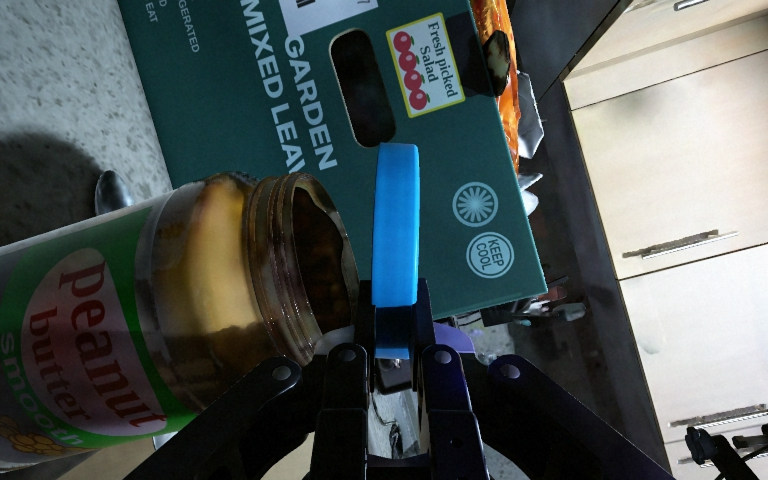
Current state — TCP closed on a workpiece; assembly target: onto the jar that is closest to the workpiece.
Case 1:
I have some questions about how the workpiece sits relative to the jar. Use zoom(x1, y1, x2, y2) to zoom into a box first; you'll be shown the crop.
zoom(140, 130, 470, 460)
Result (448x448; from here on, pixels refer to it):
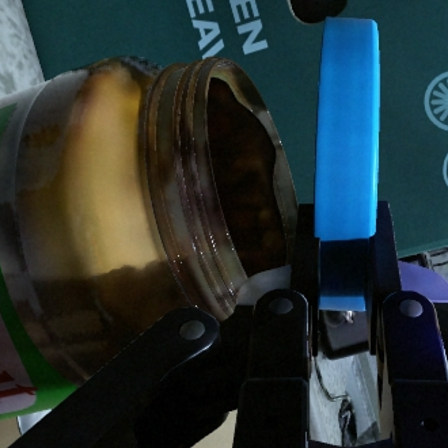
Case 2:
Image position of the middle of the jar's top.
(262, 184)
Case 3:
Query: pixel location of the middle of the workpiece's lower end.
(322, 161)
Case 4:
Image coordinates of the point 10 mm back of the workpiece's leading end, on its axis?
(352, 162)
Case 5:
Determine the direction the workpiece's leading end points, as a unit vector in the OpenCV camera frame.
[-1.00, -0.03, 0.03]
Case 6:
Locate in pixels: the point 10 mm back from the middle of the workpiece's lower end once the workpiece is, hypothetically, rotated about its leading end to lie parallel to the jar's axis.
(351, 154)
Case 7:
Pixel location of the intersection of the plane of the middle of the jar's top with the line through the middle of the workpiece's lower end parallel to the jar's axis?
(269, 176)
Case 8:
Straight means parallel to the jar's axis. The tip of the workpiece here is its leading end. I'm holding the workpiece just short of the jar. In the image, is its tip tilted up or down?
Up
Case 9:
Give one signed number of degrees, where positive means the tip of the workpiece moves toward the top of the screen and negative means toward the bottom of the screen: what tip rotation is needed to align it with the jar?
-17
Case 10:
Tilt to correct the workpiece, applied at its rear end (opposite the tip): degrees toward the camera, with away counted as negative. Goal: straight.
7°
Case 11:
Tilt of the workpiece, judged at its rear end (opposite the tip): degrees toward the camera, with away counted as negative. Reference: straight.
-7°
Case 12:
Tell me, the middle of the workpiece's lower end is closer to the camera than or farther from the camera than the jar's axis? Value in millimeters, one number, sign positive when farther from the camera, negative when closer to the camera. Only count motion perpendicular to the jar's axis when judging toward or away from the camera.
10.6
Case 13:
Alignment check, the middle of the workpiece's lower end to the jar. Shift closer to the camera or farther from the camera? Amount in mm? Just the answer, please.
10.6 mm closer
